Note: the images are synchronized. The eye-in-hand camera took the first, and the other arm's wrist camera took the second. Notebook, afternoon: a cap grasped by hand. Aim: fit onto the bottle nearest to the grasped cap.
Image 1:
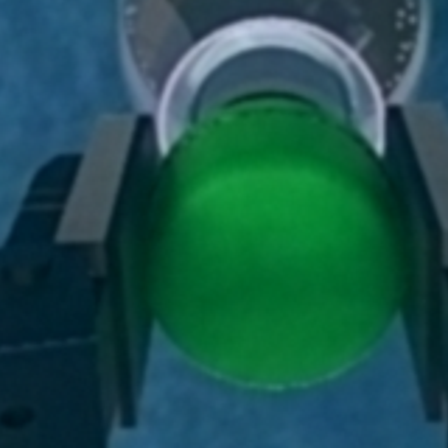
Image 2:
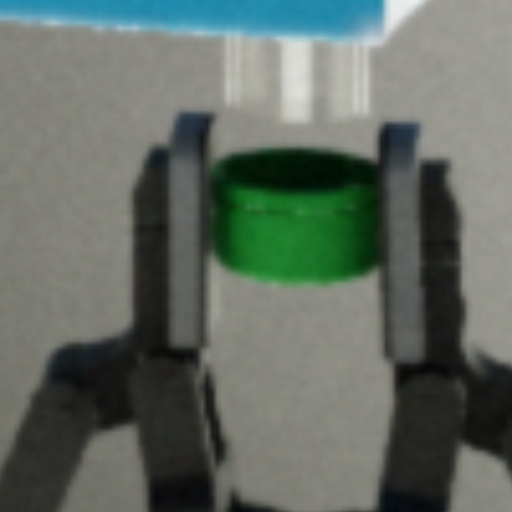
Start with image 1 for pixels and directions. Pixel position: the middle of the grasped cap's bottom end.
(271, 212)
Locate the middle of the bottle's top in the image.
(271, 169)
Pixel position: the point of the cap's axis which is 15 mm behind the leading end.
(274, 272)
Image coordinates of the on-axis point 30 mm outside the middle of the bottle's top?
(271, 265)
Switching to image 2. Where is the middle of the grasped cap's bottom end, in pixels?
(296, 170)
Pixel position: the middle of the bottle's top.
(296, 109)
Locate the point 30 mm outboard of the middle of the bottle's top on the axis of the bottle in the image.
(296, 279)
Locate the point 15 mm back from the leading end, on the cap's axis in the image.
(298, 253)
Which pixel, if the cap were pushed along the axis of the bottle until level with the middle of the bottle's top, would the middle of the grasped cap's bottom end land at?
(296, 107)
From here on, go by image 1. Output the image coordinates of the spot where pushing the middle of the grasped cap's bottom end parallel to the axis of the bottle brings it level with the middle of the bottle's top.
(271, 180)
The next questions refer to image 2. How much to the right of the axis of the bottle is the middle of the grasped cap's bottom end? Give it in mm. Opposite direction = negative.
+0.1
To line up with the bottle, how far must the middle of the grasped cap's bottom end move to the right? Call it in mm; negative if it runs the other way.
-0.1
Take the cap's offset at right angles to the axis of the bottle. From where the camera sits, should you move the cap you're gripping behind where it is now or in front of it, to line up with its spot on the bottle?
In front
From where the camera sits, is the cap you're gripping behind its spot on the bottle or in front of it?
Behind
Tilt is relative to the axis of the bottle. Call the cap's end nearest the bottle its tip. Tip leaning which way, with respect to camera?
Toward the camera.
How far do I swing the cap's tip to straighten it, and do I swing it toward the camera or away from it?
4°, away from the camera
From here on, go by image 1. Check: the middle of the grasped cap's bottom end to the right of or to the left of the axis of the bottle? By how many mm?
0.0 mm
